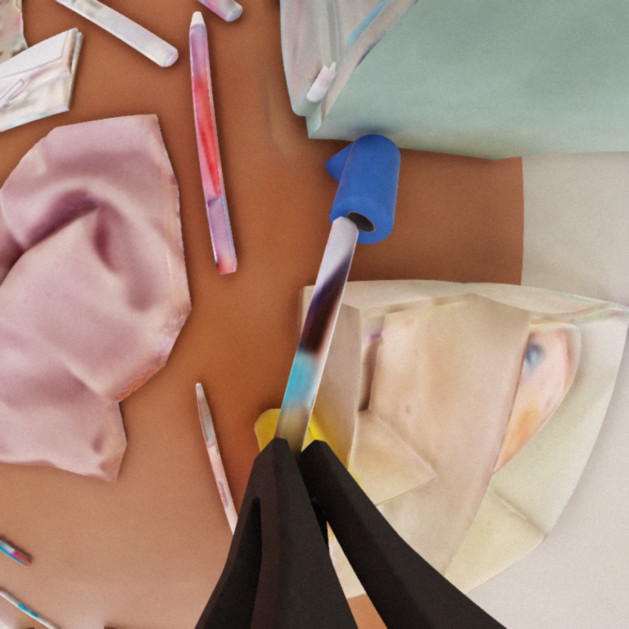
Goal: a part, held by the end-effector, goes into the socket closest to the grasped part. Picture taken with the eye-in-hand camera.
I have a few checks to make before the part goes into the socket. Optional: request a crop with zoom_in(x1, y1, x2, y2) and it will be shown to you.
zoom_in(270, 180, 400, 310)
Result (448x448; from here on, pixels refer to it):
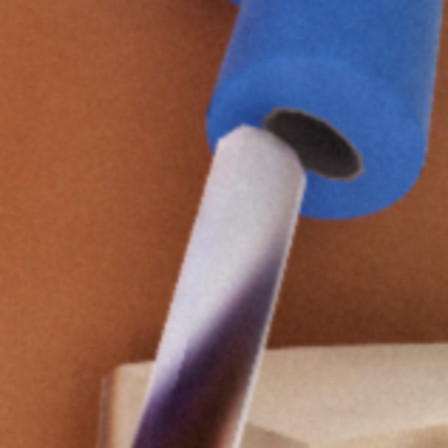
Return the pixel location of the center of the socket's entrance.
(314, 145)
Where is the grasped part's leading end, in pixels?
(268, 141)
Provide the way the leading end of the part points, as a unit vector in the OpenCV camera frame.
[0.26, -0.94, 0.22]
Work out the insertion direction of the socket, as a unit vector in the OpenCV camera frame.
[0.24, -0.86, 0.46]
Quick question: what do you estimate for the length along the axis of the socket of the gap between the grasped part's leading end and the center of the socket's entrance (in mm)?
1.4 mm
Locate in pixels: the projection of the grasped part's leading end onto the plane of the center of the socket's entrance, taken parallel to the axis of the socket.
(271, 131)
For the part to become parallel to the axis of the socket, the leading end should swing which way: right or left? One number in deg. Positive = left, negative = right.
0
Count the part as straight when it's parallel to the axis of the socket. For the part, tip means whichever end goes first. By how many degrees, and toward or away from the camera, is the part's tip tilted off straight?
15 degrees, toward the camera.
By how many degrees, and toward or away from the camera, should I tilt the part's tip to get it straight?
15 degrees, away from the camera.
